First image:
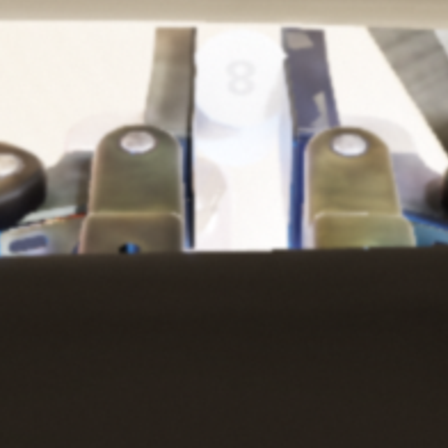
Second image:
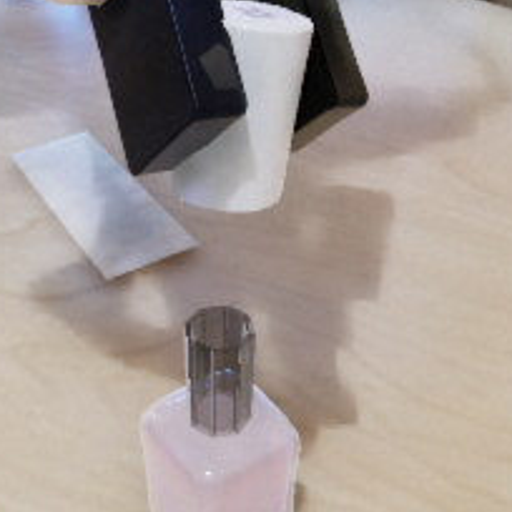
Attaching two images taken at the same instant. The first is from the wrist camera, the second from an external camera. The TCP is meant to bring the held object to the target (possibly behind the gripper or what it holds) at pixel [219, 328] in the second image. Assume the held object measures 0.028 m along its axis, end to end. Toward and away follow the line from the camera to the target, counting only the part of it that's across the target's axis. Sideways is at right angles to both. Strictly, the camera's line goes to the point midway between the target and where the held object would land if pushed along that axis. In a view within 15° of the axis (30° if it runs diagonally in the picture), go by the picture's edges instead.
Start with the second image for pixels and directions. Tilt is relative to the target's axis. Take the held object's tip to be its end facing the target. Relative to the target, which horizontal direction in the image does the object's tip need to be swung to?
Right

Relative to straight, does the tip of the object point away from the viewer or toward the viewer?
toward

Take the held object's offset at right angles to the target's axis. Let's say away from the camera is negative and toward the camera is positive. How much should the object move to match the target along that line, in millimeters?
-4.9 mm

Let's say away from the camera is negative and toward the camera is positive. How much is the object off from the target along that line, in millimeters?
+4.9 mm

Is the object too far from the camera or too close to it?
Too close to the camera, by 4.9 mm.
